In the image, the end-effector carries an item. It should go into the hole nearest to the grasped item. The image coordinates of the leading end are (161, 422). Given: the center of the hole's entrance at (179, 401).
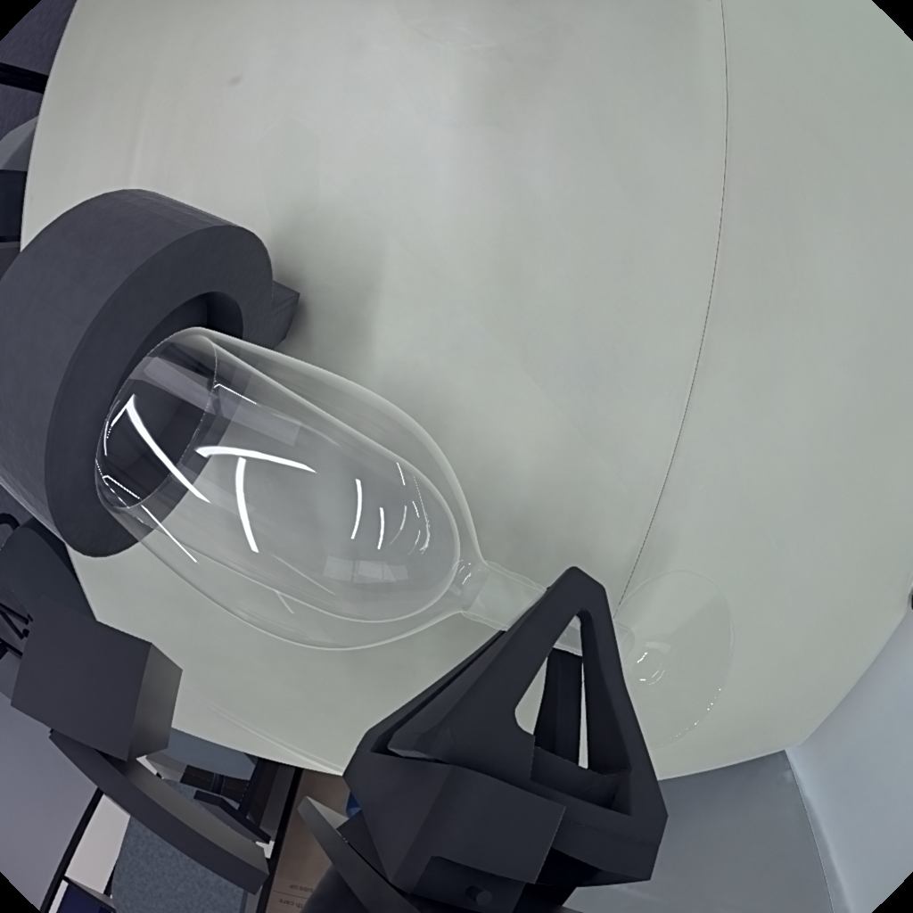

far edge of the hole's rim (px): (212, 423)
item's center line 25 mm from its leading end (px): (231, 464)
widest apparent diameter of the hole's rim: 234 px
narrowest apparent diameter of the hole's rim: 103 px
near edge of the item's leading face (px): (113, 396)
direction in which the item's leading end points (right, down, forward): [-0.87, -0.46, -0.18]

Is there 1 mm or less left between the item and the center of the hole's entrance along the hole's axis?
yes
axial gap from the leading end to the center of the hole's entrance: 0.9 mm
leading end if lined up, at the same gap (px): (181, 402)
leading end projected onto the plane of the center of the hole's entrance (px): (159, 420)

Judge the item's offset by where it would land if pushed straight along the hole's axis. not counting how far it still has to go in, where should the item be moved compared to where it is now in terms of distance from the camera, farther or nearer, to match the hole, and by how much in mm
farther, 5.5 mm

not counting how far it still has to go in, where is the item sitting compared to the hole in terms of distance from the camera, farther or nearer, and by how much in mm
nearer, 5.5 mm

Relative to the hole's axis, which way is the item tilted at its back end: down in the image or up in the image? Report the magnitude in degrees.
0°

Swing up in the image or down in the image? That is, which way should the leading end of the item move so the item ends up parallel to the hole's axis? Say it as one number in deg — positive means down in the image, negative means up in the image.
0

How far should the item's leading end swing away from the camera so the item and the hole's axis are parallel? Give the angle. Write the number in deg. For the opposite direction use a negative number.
1
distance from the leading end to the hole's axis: 9.5 mm
